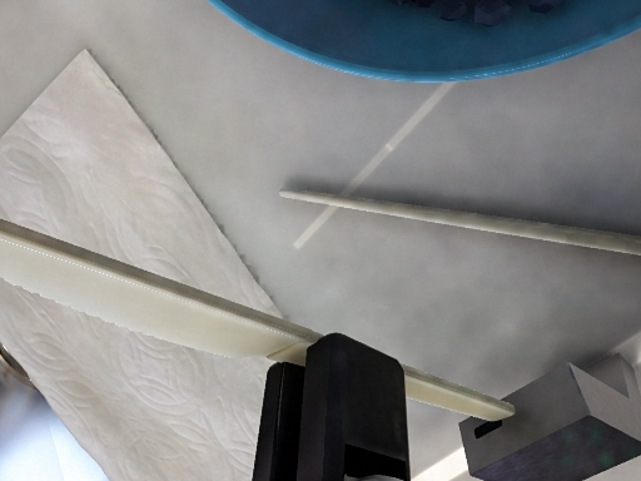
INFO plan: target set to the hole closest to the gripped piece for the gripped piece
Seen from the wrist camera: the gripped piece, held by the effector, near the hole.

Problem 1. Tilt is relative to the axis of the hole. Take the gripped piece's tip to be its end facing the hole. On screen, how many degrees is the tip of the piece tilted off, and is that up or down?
4°, up

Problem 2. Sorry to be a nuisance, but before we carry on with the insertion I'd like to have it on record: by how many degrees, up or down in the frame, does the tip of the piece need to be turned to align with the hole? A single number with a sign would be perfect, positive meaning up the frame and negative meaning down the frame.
-4°

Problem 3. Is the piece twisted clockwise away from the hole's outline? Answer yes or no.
Yes

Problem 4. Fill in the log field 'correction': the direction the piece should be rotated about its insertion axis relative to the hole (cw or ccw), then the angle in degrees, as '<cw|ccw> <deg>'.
ccw 6

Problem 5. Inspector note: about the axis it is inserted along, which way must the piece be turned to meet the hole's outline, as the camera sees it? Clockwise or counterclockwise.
counterclockwise

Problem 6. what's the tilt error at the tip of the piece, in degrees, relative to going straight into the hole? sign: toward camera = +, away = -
-7°

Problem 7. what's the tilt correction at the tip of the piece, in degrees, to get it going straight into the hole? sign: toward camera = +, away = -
+7°

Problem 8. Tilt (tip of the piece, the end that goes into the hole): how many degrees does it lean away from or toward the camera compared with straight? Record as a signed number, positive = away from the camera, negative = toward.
7°

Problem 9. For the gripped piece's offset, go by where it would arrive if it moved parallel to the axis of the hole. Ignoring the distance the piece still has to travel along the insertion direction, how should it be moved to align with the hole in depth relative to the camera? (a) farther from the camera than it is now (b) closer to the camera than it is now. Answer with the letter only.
a

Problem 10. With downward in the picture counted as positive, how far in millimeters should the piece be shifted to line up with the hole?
+5 mm
